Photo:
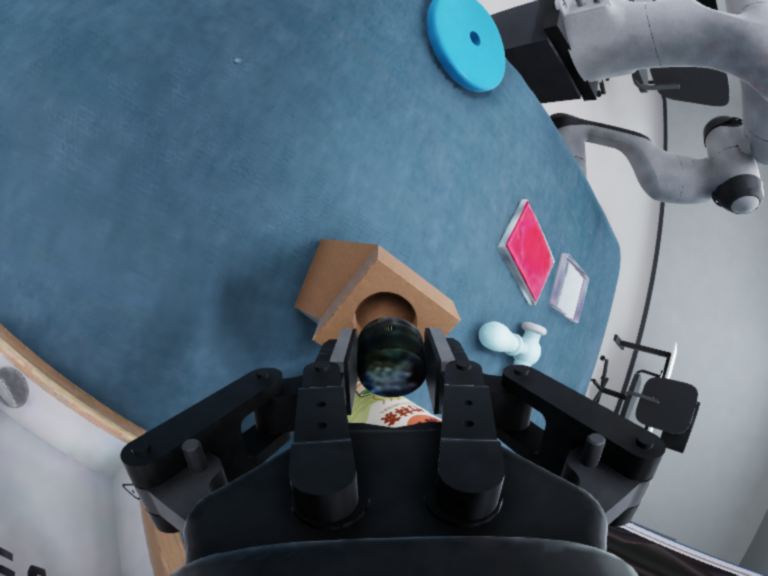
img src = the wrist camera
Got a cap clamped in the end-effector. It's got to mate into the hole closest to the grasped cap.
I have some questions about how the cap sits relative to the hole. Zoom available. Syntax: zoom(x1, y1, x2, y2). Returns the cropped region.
zoom(320, 260, 500, 440)
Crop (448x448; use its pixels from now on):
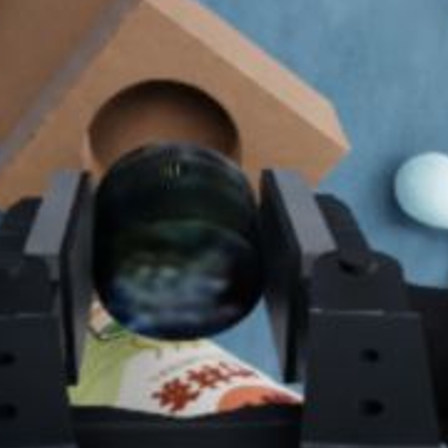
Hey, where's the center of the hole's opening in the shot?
(162, 155)
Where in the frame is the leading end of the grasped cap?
(175, 205)
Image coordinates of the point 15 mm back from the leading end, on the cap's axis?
(178, 264)
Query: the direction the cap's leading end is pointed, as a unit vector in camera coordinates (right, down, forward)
[-0.03, -0.55, 0.83]
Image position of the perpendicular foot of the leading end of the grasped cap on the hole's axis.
(163, 222)
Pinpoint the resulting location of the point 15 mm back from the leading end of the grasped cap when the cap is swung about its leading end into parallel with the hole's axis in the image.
(176, 250)
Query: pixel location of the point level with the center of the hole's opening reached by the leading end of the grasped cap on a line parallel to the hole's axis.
(173, 140)
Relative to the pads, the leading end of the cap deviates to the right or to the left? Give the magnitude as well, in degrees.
2° left
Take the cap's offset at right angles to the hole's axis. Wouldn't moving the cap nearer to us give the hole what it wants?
No
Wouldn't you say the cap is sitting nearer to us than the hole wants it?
Yes
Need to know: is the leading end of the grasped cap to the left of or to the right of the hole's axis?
right
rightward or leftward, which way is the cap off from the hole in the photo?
rightward
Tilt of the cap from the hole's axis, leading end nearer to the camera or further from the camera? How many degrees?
12° nearer
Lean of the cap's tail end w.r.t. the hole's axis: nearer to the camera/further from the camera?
further
